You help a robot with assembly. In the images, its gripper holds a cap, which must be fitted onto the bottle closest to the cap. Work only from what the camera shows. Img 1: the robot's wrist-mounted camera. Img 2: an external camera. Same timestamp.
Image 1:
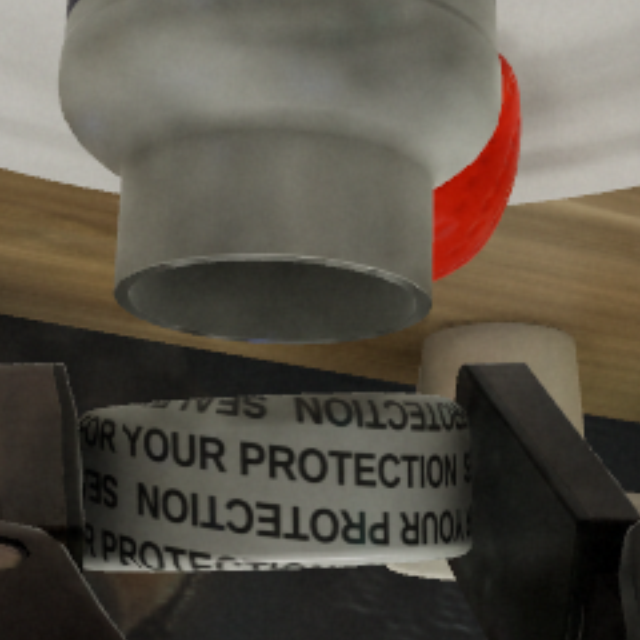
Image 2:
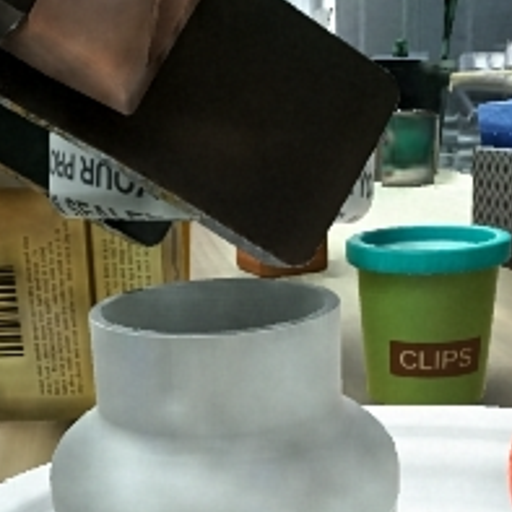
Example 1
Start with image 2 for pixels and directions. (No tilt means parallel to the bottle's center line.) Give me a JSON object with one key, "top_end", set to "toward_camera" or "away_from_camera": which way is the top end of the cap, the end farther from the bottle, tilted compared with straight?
{"top_end": "away_from_camera"}
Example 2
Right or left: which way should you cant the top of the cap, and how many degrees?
Left, 5 degrees
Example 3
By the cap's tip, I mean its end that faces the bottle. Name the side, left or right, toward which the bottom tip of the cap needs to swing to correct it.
right
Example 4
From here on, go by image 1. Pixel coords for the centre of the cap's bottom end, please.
(266, 408)
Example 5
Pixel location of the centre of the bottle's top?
(272, 304)
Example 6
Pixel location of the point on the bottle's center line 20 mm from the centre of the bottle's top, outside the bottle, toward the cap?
(261, 503)
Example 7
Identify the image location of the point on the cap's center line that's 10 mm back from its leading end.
(269, 509)
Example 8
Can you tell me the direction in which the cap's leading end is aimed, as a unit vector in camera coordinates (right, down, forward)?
[-0.01, -0.98, 0.20]
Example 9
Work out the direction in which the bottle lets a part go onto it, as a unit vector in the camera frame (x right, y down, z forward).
[0.10, -0.94, 0.32]
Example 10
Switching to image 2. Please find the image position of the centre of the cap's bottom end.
(207, 220)
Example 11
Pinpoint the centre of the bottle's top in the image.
(212, 302)
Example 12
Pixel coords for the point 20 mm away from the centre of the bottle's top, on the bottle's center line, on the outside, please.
(204, 143)
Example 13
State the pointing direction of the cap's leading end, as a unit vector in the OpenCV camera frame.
[-0.02, 0.99, 0.15]
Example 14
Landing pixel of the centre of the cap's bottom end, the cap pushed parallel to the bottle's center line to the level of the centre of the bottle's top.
(211, 302)
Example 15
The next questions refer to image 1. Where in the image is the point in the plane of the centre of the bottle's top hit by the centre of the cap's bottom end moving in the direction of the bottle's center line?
(272, 304)
